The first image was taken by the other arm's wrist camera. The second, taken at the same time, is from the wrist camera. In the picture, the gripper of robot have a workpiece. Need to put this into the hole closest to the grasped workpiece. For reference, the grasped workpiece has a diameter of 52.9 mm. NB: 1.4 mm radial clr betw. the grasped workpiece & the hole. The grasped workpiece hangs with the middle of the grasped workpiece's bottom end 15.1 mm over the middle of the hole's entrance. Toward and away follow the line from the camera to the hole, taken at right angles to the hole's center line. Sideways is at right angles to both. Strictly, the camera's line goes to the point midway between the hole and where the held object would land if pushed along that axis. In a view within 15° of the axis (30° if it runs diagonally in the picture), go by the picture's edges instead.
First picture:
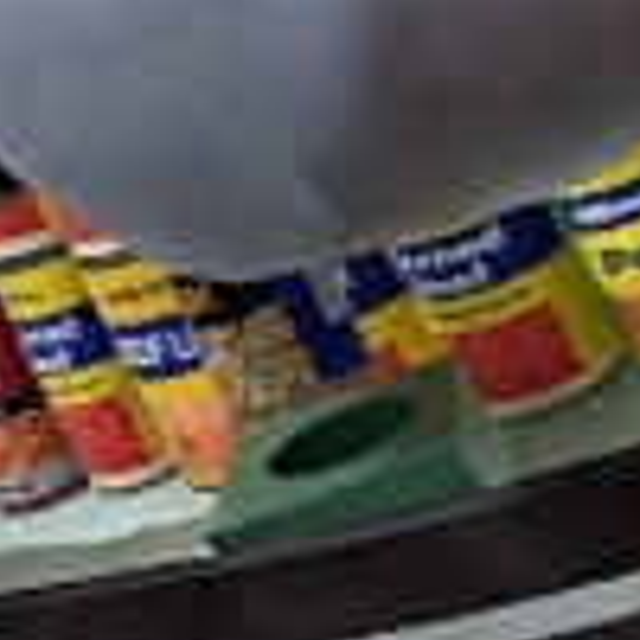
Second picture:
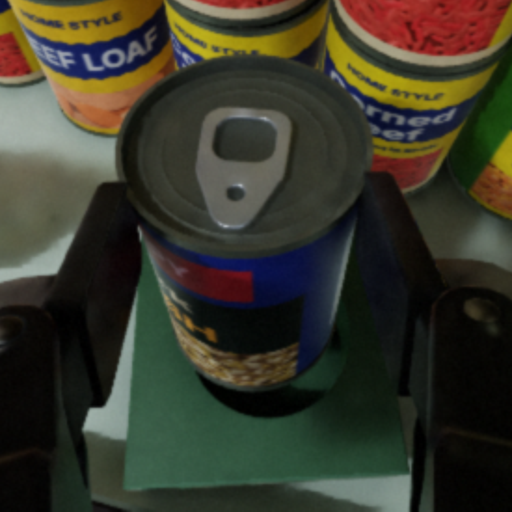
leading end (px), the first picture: (306, 392)
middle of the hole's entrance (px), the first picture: (342, 436)
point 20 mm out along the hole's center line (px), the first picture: (309, 377)
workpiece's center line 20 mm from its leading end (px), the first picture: (275, 331)
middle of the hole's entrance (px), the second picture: (267, 328)
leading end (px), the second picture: (253, 305)
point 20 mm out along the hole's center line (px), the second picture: (267, 311)
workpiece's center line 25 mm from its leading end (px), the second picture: (251, 268)
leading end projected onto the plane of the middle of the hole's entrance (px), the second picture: (254, 318)
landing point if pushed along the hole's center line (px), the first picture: (331, 436)

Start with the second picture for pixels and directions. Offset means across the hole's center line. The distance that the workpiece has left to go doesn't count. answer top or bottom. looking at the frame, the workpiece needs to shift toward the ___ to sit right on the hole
bottom

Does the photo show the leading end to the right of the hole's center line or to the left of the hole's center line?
left

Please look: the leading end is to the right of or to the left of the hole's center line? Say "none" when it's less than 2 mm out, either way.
left

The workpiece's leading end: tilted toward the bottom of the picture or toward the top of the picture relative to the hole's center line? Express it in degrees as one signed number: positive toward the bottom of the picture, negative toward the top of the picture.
+8

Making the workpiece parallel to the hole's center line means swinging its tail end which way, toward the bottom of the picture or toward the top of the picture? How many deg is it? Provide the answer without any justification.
8 degrees down

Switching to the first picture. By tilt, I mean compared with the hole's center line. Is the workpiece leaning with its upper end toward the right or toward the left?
Its upper end is leaning toward the right.

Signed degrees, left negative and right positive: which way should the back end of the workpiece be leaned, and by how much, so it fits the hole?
-2°
